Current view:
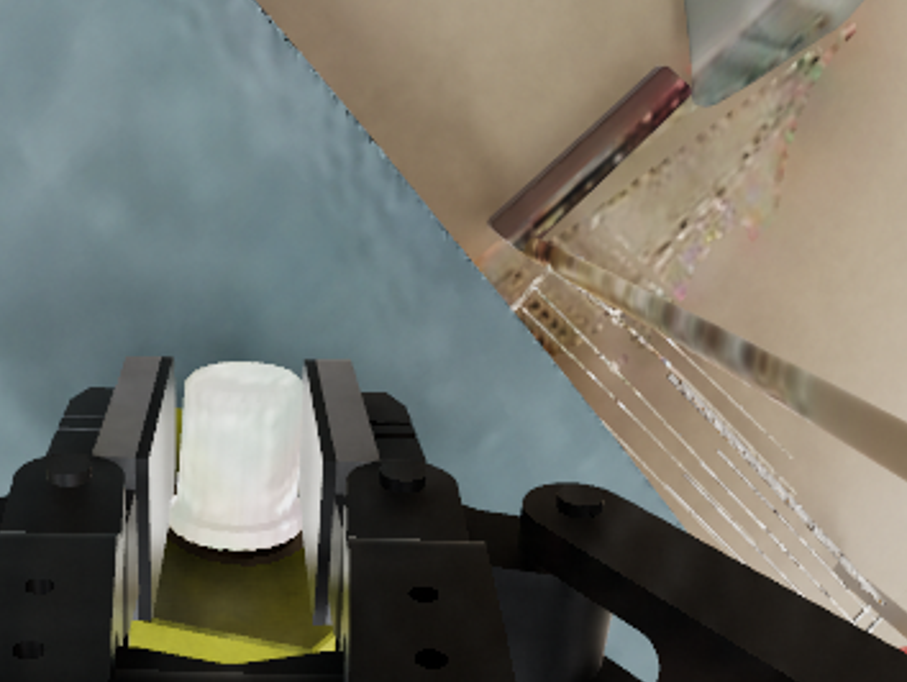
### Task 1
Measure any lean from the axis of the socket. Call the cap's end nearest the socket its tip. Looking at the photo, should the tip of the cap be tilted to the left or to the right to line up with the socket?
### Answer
To the left.
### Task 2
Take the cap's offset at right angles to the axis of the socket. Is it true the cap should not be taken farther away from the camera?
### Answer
No
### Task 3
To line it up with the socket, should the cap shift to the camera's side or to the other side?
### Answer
the other side
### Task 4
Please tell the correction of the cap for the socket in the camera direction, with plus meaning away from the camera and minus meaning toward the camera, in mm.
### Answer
+7.6 mm
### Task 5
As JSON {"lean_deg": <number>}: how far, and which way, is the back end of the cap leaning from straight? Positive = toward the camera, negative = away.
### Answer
{"lean_deg": -14}
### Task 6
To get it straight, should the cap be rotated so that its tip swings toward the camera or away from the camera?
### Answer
Away from the camera
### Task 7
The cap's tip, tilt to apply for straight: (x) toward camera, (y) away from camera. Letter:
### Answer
y
